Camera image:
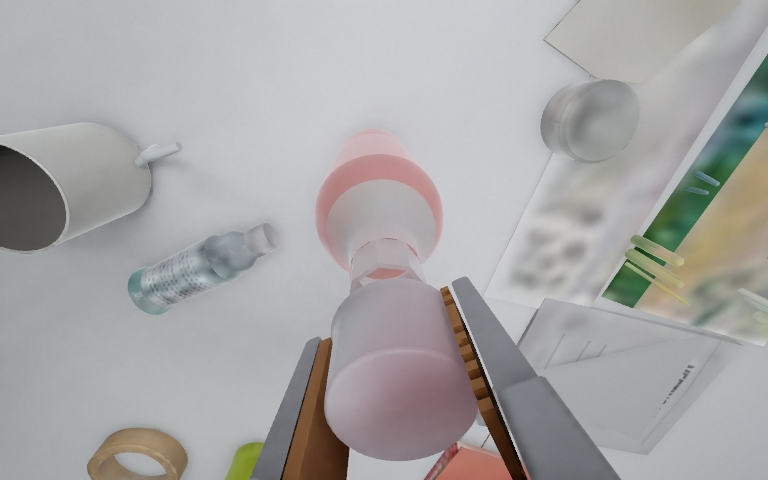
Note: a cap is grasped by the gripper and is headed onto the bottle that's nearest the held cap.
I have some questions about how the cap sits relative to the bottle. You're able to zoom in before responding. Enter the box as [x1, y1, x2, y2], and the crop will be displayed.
[250, 200, 530, 480]
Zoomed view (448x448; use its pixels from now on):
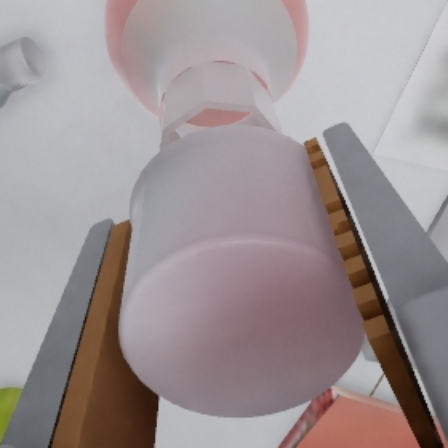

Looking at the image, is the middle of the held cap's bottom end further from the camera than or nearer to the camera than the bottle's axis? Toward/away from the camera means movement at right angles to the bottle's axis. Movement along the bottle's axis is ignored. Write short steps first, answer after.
Leading end at (232, 214), bottle at (221, 158)
Gap along the axis ≈ 19.0 mm
Pushed straight on, it lands at (224, 149)
Its miss has a component of 8.6 px nearer to the camera
Scale that way ≈ 4.63 px/mm
Offset = 8.6 / 4.63 = 1.9 mm
Final answer: nearer

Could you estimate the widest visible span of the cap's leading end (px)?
206

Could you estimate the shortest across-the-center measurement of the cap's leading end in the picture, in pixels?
166

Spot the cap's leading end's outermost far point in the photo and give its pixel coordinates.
(240, 291)

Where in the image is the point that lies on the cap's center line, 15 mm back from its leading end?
(240, 290)

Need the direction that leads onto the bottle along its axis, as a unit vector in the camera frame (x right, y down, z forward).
[-0.04, -0.39, 0.92]

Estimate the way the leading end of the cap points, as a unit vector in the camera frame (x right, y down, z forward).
[-0.03, -0.40, 0.92]

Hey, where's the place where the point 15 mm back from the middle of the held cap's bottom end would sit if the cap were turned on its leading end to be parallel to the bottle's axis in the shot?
(241, 289)

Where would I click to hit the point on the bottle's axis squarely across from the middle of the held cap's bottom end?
(228, 225)

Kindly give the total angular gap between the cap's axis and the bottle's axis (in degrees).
1
